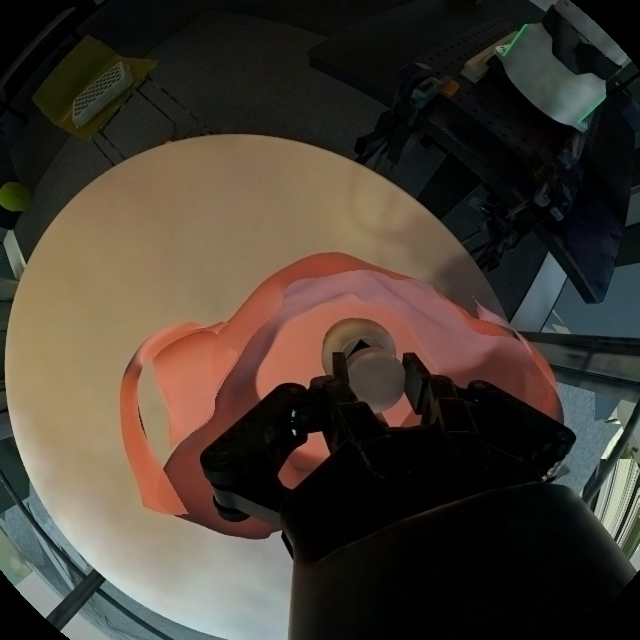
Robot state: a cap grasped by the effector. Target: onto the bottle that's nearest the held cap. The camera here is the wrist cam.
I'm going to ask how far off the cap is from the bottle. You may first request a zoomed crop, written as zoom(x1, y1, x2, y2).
zoom(310, 310, 430, 430)
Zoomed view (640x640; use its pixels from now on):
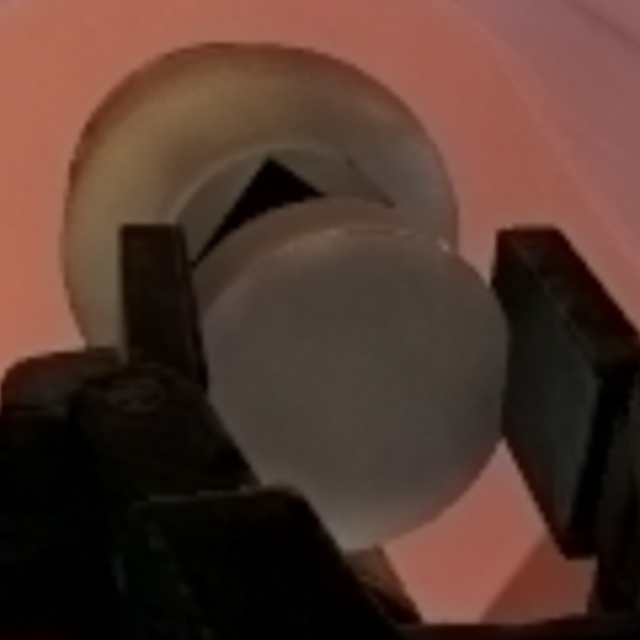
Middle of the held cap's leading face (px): (324, 358)
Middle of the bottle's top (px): (288, 277)
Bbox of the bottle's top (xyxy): [162, 150, 412, 399]
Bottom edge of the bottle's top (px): (285, 402)
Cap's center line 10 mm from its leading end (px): (345, 391)
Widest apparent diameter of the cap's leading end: 333 px
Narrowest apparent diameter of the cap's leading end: 296 px
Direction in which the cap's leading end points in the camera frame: [-0.06, -0.17, 0.98]
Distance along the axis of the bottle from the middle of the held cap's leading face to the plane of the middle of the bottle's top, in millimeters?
Unclear from nearly end-on: about 4 to 23 mm. A side view would settle it.
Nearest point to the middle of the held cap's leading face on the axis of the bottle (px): (295, 285)
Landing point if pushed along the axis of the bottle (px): (316, 347)
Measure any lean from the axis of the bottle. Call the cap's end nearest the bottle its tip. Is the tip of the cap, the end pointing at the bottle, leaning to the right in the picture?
No
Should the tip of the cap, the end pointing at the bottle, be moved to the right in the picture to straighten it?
Yes
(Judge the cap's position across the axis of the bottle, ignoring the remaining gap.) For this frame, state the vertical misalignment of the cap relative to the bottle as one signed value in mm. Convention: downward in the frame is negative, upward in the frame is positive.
-9 mm
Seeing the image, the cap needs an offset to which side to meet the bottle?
The left
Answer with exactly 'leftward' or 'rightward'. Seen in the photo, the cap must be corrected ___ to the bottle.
leftward
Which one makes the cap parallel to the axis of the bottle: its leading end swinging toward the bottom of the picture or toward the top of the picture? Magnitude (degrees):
9° down
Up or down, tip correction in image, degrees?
Down 9°
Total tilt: 10°
